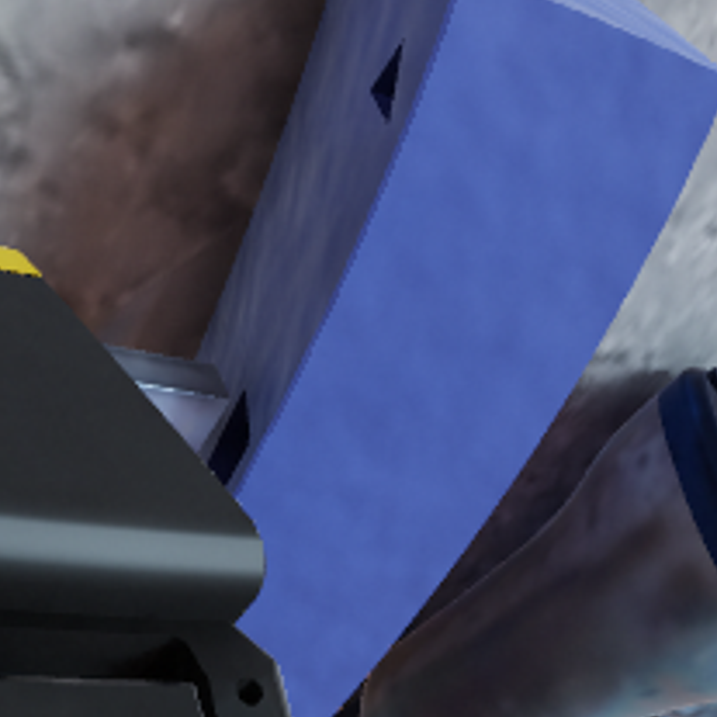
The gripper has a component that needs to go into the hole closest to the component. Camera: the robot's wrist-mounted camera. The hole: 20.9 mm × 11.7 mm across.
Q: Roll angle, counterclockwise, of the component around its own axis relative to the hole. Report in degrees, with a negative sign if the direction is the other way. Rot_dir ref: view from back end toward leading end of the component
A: -0.2
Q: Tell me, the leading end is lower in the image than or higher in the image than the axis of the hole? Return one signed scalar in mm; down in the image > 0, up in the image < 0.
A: -5.2
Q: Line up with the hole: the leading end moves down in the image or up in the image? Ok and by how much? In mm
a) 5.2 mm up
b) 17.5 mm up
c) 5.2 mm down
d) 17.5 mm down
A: c
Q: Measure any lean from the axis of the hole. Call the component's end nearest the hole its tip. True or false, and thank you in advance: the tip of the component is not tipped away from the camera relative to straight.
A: False
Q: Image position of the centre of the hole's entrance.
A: (220, 465)
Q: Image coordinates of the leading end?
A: (199, 423)
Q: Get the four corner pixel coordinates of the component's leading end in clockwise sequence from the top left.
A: (218, 362), (234, 399), (180, 482), (167, 444)
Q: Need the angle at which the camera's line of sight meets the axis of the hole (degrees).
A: 74.1 degrees
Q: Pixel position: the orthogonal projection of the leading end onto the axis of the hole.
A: (196, 459)
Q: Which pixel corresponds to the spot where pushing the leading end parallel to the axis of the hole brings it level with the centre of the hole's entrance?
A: (223, 429)
